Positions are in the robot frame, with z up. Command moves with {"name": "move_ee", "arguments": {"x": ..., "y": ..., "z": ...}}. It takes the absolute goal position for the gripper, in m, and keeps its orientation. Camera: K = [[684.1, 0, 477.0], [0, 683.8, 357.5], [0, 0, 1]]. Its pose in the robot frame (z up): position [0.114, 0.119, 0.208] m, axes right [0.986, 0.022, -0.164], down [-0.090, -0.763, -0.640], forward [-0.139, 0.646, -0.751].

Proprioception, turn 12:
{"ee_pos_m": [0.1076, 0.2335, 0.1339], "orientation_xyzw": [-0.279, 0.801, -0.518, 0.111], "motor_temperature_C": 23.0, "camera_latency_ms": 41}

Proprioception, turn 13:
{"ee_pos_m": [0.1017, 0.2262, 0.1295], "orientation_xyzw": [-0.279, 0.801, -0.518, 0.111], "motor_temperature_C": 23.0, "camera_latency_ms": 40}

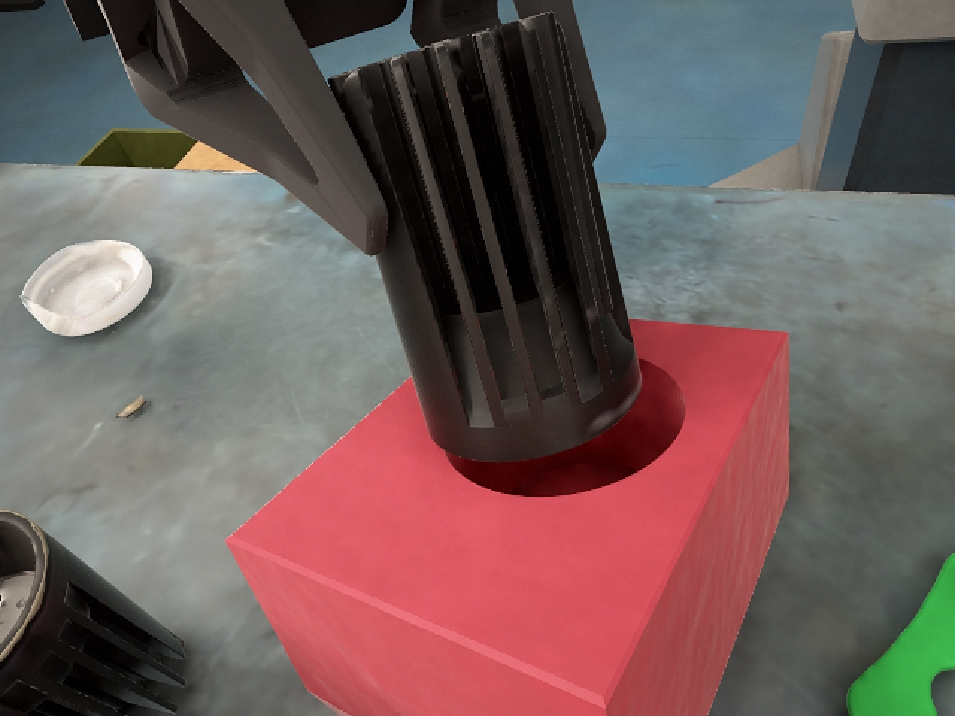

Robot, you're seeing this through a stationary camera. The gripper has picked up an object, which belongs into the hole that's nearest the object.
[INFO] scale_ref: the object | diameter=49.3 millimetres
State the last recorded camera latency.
40 ms
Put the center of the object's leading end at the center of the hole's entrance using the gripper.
{"name": "move_ee", "arguments": {"x": 0.1077, "y": 0.2203, "z": 0.1302}}
